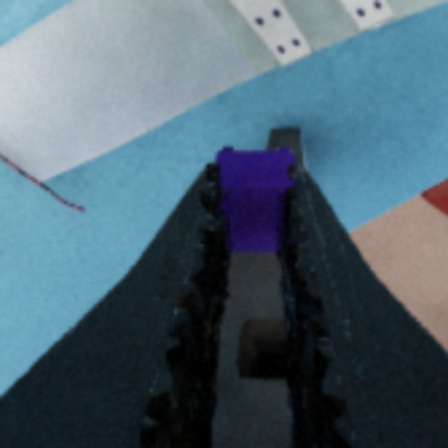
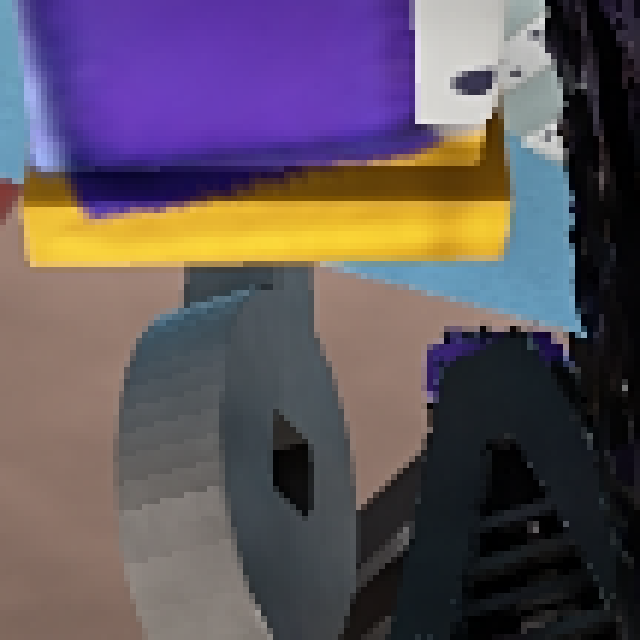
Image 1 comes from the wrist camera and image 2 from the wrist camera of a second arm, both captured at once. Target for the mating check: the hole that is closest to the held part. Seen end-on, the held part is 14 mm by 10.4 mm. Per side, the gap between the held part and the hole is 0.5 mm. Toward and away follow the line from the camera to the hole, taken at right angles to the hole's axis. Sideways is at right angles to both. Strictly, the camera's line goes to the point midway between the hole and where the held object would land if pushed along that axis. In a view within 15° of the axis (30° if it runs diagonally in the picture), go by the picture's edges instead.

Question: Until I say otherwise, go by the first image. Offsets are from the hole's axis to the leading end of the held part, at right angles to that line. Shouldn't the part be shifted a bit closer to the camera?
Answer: Yes

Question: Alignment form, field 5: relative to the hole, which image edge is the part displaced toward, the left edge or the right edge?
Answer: Right edge

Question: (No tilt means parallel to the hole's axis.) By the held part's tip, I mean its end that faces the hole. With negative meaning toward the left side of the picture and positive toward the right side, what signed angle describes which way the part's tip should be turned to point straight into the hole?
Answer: +7°

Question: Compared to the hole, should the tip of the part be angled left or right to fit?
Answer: Right.

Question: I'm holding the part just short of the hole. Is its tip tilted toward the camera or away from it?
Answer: Away from the camera.

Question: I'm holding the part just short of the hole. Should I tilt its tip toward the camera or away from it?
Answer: Toward the camera.

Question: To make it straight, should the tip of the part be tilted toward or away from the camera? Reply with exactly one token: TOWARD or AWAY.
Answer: TOWARD
